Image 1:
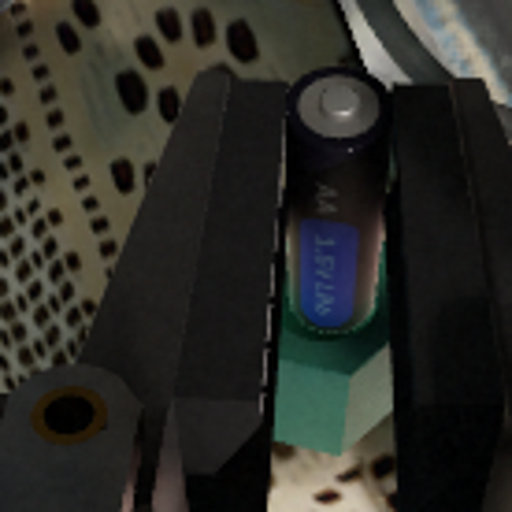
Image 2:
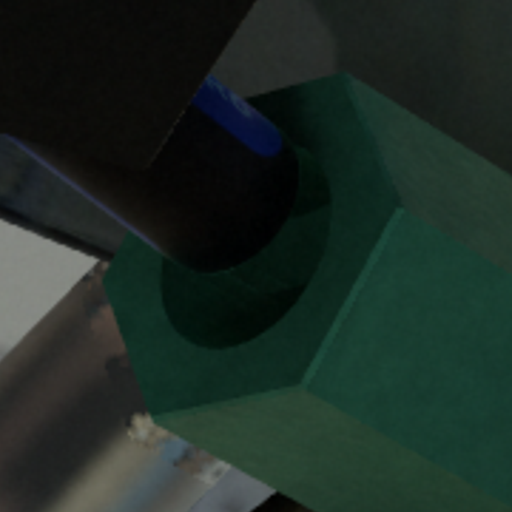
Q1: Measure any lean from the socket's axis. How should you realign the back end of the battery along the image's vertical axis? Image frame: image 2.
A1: Tilt it down

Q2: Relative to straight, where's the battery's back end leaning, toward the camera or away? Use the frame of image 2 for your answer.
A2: It's leaning toward the camera.

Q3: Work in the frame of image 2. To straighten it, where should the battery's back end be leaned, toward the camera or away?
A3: It should be leaned away from the camera.

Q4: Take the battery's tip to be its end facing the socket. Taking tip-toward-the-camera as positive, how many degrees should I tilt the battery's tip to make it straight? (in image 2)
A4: 3 degrees

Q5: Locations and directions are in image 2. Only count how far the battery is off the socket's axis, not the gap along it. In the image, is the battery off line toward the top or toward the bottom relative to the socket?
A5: Toward the top
